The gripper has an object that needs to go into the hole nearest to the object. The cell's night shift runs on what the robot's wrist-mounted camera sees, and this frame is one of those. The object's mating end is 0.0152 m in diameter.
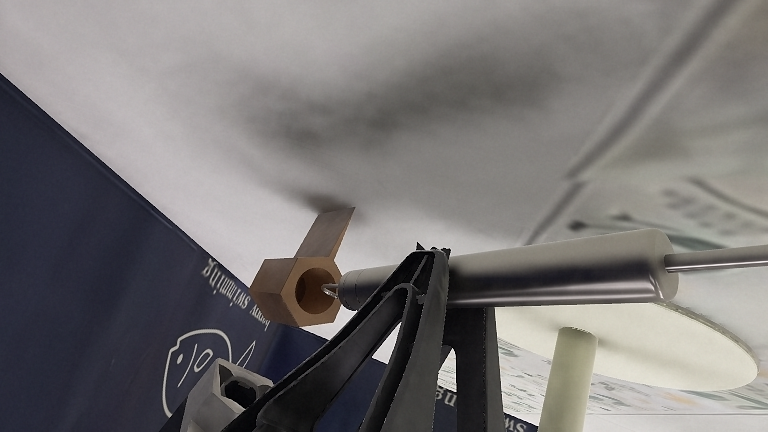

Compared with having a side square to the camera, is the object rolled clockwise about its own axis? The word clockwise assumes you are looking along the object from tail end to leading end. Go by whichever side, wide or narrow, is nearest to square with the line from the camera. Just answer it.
yes

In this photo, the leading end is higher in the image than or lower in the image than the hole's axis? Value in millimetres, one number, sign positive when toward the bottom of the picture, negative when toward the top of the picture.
0.5
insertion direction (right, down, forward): [-0.60, 0.10, 0.80]
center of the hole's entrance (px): (316, 290)
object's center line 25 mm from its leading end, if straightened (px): (361, 295)
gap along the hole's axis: 10.1 mm

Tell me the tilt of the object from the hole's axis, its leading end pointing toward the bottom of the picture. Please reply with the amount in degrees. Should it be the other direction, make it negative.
6

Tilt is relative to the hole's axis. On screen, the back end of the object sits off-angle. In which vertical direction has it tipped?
Up
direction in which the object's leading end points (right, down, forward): [-0.65, 0.18, 0.73]
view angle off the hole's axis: 28 degrees
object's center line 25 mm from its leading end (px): (366, 289)
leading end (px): (328, 292)
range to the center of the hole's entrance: 19.1 cm

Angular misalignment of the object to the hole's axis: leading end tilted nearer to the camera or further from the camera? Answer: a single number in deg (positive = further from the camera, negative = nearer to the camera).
-4

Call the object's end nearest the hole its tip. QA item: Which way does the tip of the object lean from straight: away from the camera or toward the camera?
The tip leans 4° toward the camera.
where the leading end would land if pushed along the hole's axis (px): (316, 291)
